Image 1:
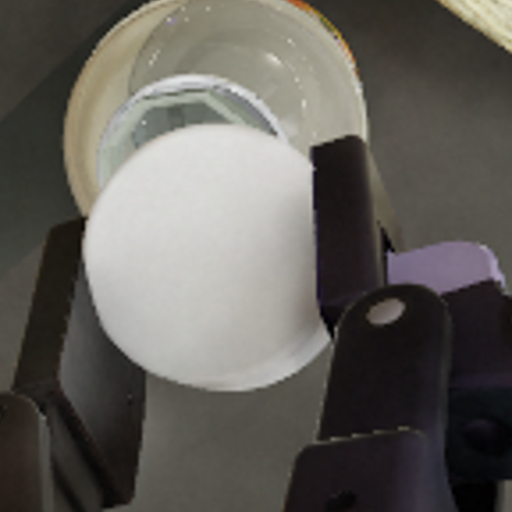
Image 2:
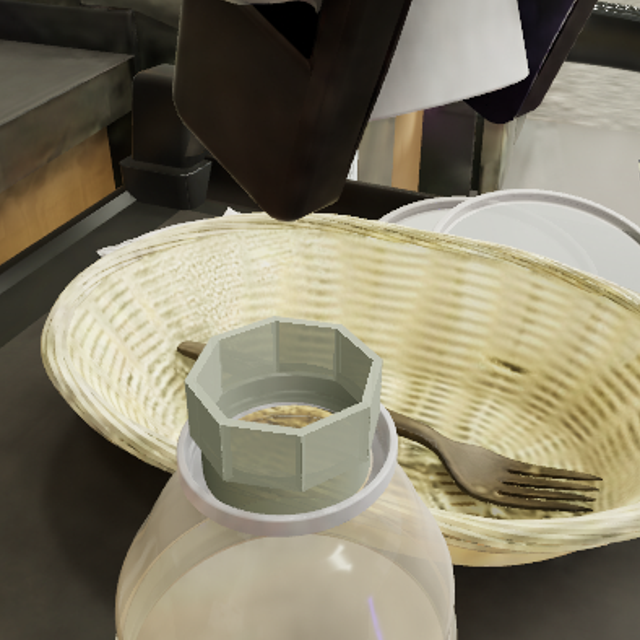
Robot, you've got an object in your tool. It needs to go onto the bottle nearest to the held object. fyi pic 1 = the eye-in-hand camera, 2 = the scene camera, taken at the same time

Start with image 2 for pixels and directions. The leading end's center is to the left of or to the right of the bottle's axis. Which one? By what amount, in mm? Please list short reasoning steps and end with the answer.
Leading end at (387, 103), bottle at (285, 369)
Gap along the axis ≈ 40.4 mm
Pushed straight on, it lands at (375, 371)
Its miss has a component of 89.5 px to the right
Scale that way ≈ 6.87 px/mm
Offset = 89.5 / 6.87 = 13.0 mm
=> Right, 13.0 mm
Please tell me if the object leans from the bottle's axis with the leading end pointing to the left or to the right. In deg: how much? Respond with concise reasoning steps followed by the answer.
Leading end at (387, 103)
10 mm back along its center line: (369, 17)
If it were straight, that would be at (390, 18)
The difference has a component of 20.2 px to the left
At about 8.71 px/mm, that's 20.2 / 8.71 = 2.3 mm
Its back end leans asin(2.3 / 10) = 13° that way, so its leading end points to the right
=> Right, 13 degrees
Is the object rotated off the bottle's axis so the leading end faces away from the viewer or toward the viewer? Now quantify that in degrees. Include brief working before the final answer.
If it were straight, the object would be seen about 71° from end-on
It's seen about 85° from end-on
Its back end leans 85 - 71 = 14° away from the viewer, so its leading end points toward the viewer
=> Toward, 14 degrees
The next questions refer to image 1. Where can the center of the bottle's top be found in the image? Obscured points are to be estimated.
(182, 177)
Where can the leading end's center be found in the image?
(230, 265)
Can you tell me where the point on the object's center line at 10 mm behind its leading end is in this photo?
(215, 255)
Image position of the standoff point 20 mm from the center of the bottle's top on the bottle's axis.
(165, 195)
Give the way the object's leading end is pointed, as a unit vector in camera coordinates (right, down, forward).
[0.19, 0.38, 0.91]
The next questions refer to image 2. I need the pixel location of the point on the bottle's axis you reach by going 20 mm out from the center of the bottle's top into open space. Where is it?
(282, 248)
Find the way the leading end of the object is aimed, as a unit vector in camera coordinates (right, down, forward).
[0.20, 0.94, 0.29]
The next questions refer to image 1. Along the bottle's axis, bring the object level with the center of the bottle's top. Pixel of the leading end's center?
(253, 214)
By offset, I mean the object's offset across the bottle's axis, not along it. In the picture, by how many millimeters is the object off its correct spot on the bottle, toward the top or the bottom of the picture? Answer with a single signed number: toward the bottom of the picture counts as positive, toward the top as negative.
+6.1 mm
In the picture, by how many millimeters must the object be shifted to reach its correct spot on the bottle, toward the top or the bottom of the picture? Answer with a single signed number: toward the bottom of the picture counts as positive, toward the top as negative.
-6.1 mm
